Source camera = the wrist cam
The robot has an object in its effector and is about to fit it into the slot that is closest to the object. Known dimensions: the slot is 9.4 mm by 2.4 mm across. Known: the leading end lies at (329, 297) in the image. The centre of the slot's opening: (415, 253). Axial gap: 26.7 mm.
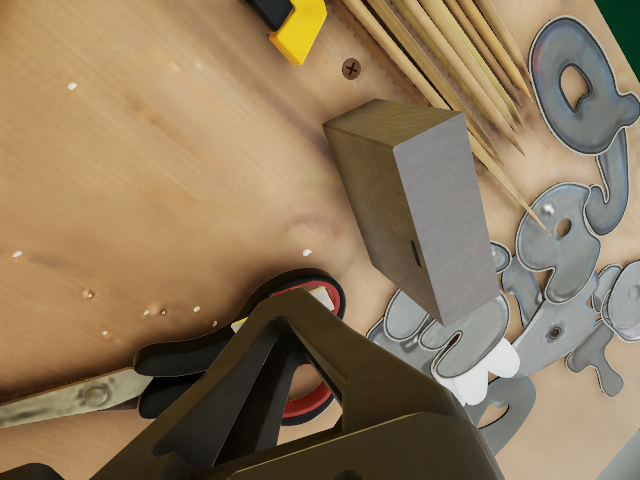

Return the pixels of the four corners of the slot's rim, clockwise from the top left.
(409, 238), (413, 241), (421, 268), (417, 264)

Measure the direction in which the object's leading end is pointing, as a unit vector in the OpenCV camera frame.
[0.92, -0.39, -0.05]

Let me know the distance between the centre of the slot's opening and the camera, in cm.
13.3 cm

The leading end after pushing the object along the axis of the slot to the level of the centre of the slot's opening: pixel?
(405, 255)

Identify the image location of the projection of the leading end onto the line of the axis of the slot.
(334, 298)

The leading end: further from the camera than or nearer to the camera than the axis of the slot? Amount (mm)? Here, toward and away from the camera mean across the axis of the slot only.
further, 9 mm

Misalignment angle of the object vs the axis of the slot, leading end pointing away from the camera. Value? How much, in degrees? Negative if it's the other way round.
-12

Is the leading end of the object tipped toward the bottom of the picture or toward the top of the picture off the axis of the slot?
down

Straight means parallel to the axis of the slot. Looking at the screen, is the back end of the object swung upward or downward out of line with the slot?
upward
